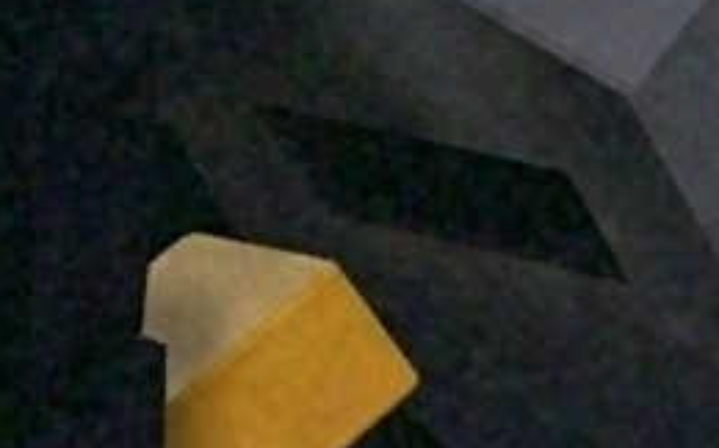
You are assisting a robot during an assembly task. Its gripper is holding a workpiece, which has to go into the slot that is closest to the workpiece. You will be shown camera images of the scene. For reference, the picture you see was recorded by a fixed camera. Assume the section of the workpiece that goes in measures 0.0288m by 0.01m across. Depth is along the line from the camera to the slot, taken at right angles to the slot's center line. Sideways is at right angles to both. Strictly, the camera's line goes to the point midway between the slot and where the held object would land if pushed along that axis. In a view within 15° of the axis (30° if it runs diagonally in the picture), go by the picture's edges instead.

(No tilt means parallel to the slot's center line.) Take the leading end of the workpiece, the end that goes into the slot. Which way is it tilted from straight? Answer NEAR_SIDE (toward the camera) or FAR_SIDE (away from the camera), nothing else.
NEAR_SIDE
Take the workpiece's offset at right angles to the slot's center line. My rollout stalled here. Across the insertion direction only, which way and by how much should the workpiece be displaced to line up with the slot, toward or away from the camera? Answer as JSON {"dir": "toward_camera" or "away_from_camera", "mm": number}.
{"dir": "away_from_camera", "mm": 1.4}
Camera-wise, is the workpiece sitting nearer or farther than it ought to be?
nearer
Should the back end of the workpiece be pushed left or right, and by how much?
Right, 10.4°
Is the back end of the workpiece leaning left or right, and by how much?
Left, 10.4°
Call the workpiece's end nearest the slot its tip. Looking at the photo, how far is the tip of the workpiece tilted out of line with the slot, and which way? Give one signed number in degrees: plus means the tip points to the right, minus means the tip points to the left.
10.4°
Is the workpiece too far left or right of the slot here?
left
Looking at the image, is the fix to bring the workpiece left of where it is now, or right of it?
The fix is to bring it right.
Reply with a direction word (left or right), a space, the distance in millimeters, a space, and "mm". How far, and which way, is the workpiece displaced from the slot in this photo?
left 2.2 mm
